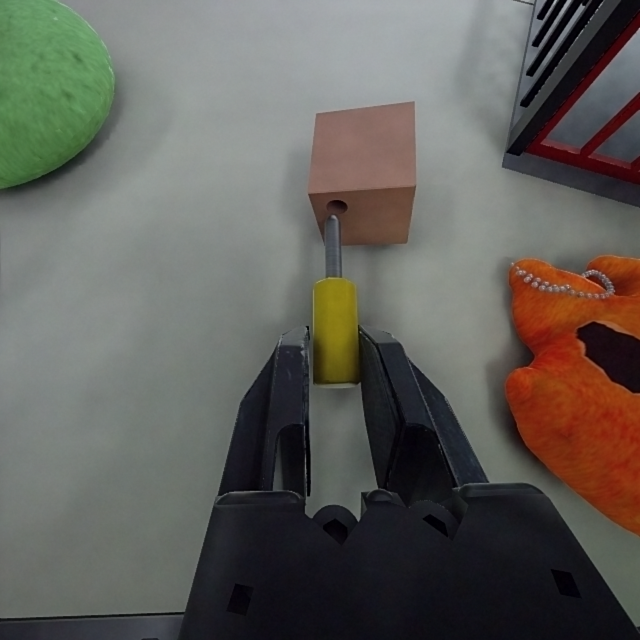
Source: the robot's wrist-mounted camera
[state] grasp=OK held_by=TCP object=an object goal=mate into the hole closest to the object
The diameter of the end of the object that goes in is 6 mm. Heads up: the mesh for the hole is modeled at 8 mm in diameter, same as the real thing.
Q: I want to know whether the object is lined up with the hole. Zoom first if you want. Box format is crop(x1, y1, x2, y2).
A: crop(250, 170, 370, 290)
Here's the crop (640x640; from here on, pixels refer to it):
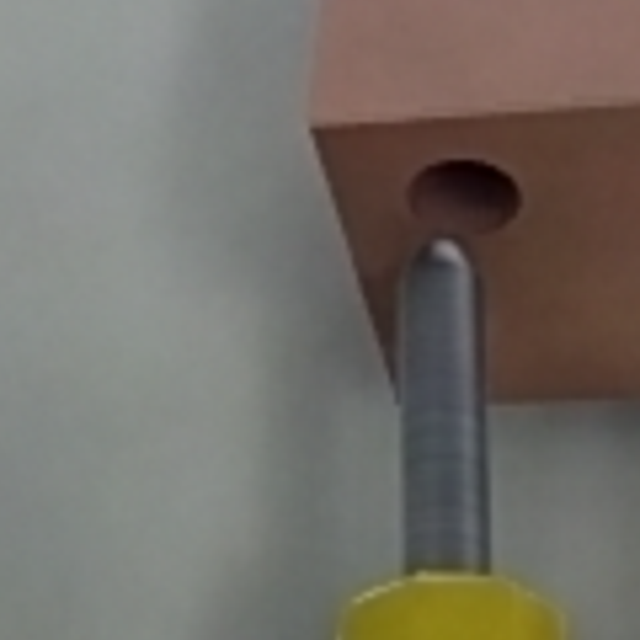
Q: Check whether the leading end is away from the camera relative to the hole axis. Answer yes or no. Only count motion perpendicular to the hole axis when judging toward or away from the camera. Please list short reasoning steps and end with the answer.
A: Leading end at x=440, y=255, hole at x=463, y=198
Gap along the axis ≈ 2.5 mm
Pushed straight in, it lands at x=442, y=225
Its miss has a component of 28.3 px away from the camera
Scale that way ≈ 9.31 px/mm
Offset = 28.3 / 9.31 = 3.0 mm
So: yes
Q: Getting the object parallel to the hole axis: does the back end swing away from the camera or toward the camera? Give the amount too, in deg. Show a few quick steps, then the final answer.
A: If it were straight, the object would be seen about 54° from end-on
It's seen about 52° from end-on
Its back end leans 54 - 52 = 2° toward the camera, so its leading end points away from the camera
So: 2 degrees away
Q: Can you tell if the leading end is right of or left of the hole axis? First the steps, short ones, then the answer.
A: Leading end at x=440, y=255, hole at x=463, y=198
Gap along the axis ≈ 2.5 mm
Pushed straight in, it lands at x=442, y=225
Its miss has a component of 19.3 px left
Scale that way ≈ 14.32 px/mm
Offset = 19.3 / 14.32 = 1.3 mm
So: left
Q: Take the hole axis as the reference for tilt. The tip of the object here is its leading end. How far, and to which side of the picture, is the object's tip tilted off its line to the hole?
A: 5° to the left
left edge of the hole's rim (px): x=406, y=195
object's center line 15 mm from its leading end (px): x=444, y=441
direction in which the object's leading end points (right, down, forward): [0.00, -0.95, 0.32]
